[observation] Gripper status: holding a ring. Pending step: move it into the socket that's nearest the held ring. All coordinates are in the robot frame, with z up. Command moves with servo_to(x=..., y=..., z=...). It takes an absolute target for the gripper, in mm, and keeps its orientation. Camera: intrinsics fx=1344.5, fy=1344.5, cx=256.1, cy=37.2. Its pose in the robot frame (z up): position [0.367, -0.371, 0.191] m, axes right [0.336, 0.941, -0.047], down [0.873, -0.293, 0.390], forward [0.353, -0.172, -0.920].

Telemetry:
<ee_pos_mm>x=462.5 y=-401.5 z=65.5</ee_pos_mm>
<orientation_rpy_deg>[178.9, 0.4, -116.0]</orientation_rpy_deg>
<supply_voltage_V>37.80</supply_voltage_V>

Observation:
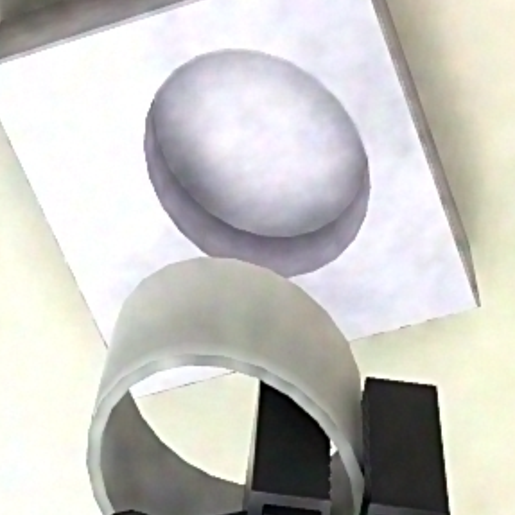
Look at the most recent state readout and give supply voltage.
37.80 V

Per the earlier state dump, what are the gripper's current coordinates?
x=462.5 y=-401.5 z=65.5

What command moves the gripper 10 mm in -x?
servo_to(x=452.5, y=-401.5, z=65.5)

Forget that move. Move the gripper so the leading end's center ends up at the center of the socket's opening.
servo_to(x=453.0, y=-397.2, z=33.5)
